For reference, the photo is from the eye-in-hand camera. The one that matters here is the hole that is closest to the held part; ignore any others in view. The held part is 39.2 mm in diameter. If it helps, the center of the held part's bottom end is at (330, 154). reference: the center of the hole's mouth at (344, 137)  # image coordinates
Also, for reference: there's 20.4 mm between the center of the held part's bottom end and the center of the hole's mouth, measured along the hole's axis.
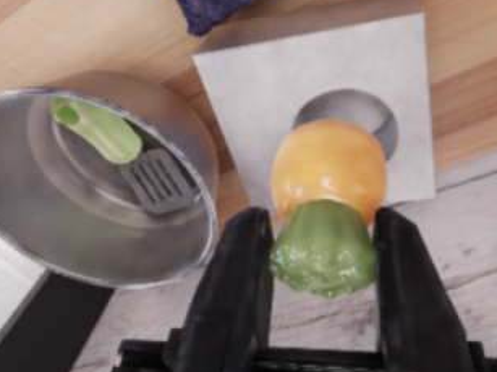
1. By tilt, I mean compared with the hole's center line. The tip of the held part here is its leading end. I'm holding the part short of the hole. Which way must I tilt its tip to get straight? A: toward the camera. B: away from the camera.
B

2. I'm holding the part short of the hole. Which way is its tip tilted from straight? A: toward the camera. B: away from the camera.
A

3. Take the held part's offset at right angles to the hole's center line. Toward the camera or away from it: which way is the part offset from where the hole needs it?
Toward

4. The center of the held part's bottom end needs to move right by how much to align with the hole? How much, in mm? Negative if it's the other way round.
4.8

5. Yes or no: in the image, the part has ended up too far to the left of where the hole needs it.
Yes
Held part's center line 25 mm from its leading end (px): (327, 212)
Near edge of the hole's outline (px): (347, 88)
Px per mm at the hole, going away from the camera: 2.0
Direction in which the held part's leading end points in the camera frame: [0.09, -0.69, 0.72]
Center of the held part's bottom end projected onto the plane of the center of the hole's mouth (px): (333, 124)
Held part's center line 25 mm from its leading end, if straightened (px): (327, 202)
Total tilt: 10°
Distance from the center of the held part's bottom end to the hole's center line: 7.7 mm
